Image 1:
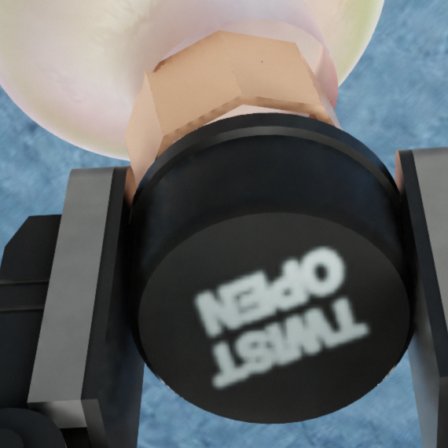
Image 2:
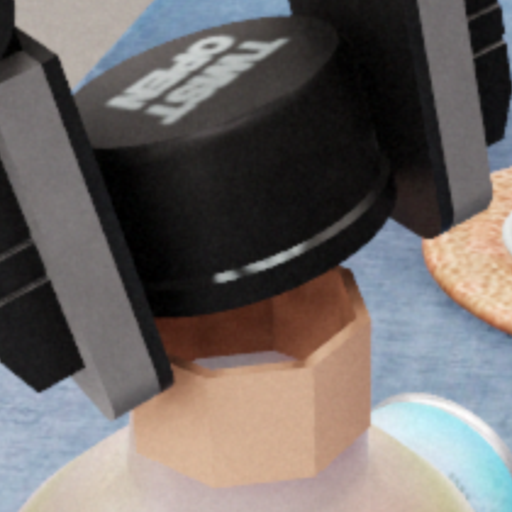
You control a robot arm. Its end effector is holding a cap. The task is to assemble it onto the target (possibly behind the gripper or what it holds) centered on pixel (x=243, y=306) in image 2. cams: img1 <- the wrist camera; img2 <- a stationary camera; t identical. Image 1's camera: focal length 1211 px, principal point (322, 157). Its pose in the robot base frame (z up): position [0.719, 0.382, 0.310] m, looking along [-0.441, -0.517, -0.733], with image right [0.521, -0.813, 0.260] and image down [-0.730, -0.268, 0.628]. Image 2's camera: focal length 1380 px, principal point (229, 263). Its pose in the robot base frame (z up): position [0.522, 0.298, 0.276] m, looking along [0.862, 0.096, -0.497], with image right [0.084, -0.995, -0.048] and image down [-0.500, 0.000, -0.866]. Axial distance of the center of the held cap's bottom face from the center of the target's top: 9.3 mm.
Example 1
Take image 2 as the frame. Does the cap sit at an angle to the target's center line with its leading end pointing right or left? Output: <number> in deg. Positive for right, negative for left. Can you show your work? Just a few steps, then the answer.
Leading end at (241, 229)
10 mm back along its center line: (211, 143)
If it were straight, that would be at (237, 140)
The difference has a component of 25.3 px left
At about 10.06 px/mm, that's 25.3 / 10.06 = 2.5 mm
Its rear end leans asin(2.5 / 10) = 14° that way, so its leading end points right
Final answer: 14

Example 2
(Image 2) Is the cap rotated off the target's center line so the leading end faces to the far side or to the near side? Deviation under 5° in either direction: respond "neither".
neither
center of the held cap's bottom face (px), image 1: (268, 232)
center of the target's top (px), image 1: (249, 182)
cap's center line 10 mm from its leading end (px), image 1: (269, 283)
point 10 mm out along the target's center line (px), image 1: (267, 236)
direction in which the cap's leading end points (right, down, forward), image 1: [-0.05, -0.52, 0.85]
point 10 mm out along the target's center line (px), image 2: (239, 223)
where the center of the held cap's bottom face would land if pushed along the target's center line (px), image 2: (245, 306)
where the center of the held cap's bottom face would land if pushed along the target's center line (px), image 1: (251, 182)
